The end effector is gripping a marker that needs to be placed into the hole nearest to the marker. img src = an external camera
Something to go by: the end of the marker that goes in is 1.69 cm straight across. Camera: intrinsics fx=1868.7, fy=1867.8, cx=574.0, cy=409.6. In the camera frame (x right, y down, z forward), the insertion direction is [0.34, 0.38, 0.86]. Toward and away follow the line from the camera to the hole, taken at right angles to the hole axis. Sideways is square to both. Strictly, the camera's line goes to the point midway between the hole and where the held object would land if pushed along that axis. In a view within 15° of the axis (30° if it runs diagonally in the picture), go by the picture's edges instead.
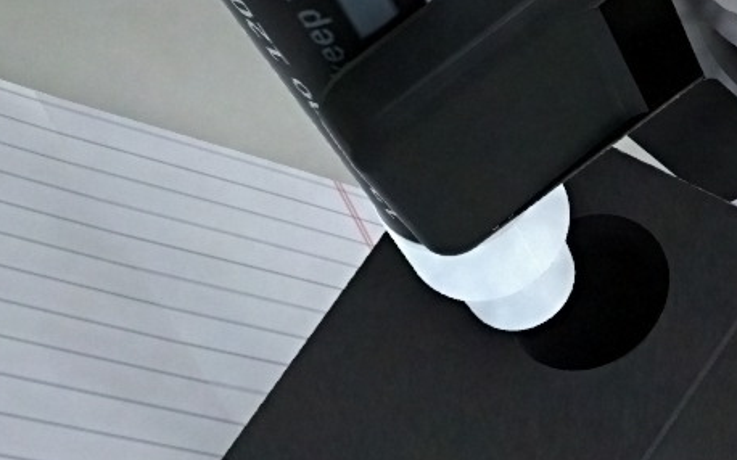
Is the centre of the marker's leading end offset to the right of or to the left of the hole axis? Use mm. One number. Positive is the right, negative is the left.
-4.8
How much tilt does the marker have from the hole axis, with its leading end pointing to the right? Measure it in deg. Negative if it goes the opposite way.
-4
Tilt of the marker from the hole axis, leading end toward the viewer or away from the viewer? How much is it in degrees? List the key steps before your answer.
If it were straight, the marker would be seen about 35° from end-on
It's seen about 30° from end-on
Its rear end leans 35 - 30 = 5° toward the viewer, so its leading end points away from the viewer
Answer: away, 5°
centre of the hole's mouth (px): (586, 291)
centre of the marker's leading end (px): (519, 278)
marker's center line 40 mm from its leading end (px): (400, 79)
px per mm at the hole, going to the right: 9.1
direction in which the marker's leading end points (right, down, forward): [0.23, 0.36, 0.90]
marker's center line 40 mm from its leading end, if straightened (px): (350, 73)
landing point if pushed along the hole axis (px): (552, 317)
